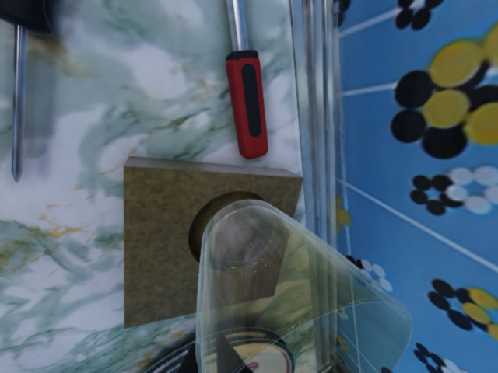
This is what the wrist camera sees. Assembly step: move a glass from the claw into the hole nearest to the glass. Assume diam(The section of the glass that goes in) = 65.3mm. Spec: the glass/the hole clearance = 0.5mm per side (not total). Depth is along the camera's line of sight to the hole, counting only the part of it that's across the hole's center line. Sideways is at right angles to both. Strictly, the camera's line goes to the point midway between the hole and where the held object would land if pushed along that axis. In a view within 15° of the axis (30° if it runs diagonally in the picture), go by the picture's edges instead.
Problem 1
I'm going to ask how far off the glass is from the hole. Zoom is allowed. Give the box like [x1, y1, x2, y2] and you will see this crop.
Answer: [120, 113, 380, 373]
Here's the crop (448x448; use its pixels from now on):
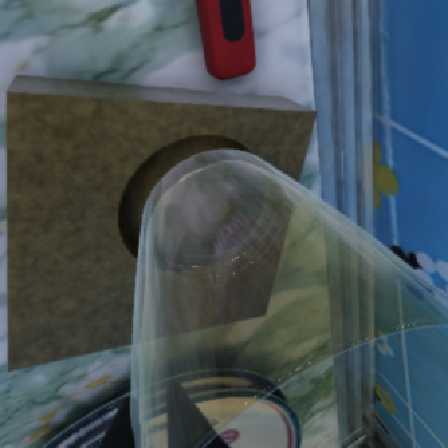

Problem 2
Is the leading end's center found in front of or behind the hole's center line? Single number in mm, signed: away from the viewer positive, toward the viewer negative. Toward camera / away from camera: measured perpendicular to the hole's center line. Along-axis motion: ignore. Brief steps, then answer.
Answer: Leading end at (214,211), hole at (197,206)
Gap along the axis ≈ 4.2 mm
Pushed straight in, it lands at (211,206)
Its miss has a component of 7.4 px away from the viewer
Scale that way ≈ 1.83 px/mm
Offset = 7.4 / 1.83 = 4.0 mm
=> 4.0

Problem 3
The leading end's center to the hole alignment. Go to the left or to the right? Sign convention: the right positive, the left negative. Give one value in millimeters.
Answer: -4.9

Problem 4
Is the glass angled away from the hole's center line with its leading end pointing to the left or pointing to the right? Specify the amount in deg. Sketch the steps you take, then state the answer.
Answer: Leading end at (214,211)
50 mm back along its center line: (260,307)
If it were straight, that would be at (274,297)
The difference has a component of 17.2 px to the left
At about 3.33 px/mm, that's 17.2 / 3.33 = 5.2 mm
Its back end leans asin(5.2 / 50) = 6° that way, so its leading end points to the right
=> 6° right

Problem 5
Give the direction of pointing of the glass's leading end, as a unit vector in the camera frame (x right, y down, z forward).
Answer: [-0.30, -0.37, 0.88]
